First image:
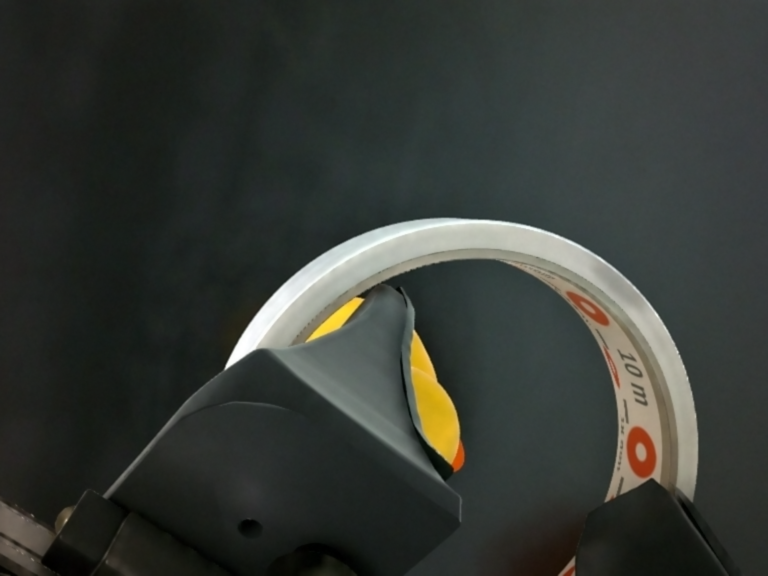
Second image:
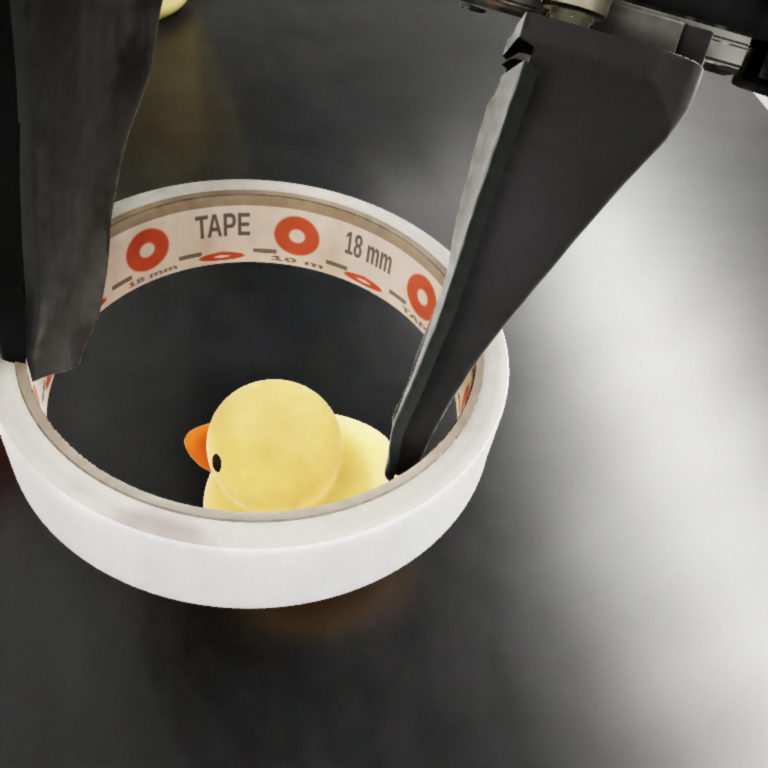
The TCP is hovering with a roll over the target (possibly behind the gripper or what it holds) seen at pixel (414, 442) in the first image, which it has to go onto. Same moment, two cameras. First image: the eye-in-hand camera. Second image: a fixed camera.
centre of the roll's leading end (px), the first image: (441, 449)
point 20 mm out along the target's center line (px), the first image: (449, 471)
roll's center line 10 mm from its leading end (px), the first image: (458, 466)
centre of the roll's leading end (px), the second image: (258, 393)
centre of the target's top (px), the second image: (275, 408)
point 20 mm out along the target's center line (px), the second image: (275, 340)
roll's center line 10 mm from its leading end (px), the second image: (258, 357)
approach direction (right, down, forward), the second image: [-0.11, 0.62, 0.77]
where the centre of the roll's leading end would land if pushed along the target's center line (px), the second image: (258, 413)
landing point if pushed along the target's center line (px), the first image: (431, 441)
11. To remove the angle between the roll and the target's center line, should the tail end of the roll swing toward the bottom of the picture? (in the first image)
no
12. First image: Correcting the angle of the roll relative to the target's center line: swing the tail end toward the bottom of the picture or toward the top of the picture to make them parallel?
up
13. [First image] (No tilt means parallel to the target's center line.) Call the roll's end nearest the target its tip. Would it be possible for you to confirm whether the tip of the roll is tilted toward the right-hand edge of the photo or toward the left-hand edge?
It is tilted toward the right-hand edge.
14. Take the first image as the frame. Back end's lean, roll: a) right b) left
b
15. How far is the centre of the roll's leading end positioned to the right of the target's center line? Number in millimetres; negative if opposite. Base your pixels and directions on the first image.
3.5
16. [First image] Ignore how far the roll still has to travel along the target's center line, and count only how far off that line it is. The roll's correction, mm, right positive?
-3.5 mm
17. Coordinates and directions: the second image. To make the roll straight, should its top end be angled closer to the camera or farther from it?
It should be angled closer to the camera.
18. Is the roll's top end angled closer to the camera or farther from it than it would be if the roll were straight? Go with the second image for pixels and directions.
It's angled farther from the camera.
